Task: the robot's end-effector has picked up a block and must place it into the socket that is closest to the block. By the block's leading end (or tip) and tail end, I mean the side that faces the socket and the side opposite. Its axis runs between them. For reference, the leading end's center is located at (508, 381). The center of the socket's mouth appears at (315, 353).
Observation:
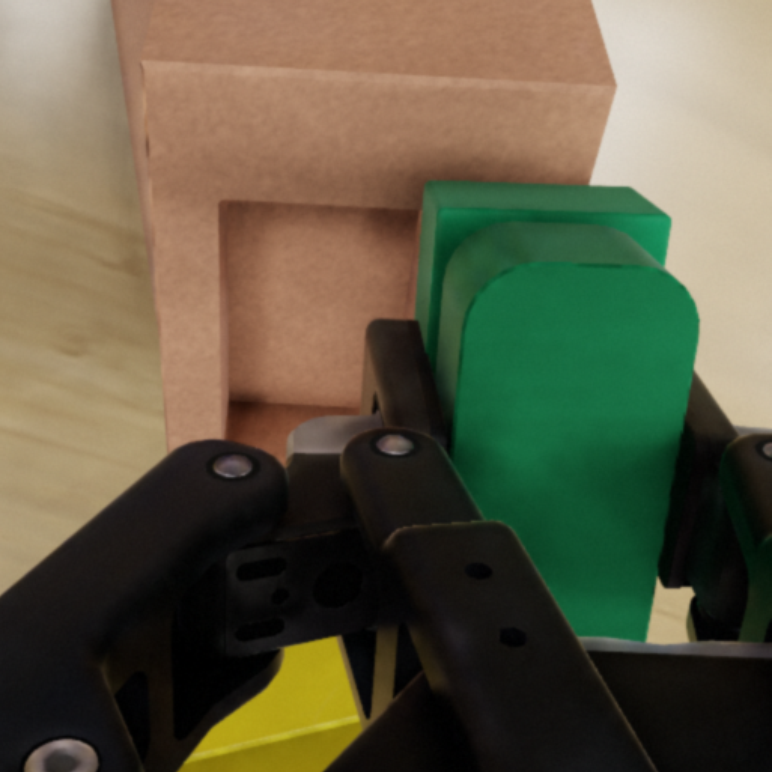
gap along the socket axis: 15.5 mm
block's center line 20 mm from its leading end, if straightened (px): (521, 481)
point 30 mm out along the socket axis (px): (310, 489)
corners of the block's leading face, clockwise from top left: (424, 179), (635, 186), (582, 558), (396, 551)
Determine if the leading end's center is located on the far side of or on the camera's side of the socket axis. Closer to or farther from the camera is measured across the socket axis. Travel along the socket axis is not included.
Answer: camera's side
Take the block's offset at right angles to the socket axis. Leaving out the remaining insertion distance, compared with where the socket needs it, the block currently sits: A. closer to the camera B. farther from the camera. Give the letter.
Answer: A
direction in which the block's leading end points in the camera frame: [0.02, -0.36, 0.93]
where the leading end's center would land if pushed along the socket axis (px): (499, 314)
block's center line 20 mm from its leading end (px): (531, 433)
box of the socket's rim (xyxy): [218, 199, 434, 475]
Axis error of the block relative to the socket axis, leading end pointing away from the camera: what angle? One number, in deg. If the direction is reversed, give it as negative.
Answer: 25
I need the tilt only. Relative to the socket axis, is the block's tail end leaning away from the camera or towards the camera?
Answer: towards
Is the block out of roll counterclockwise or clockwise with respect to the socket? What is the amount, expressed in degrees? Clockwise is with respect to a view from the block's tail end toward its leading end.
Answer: 1° counterclockwise
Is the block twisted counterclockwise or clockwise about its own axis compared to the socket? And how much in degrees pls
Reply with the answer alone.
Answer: 1° counterclockwise
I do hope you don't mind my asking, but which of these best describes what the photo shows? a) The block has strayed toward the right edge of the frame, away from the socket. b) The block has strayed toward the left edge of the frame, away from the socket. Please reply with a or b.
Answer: a
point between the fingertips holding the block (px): (513, 385)
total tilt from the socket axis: 25°
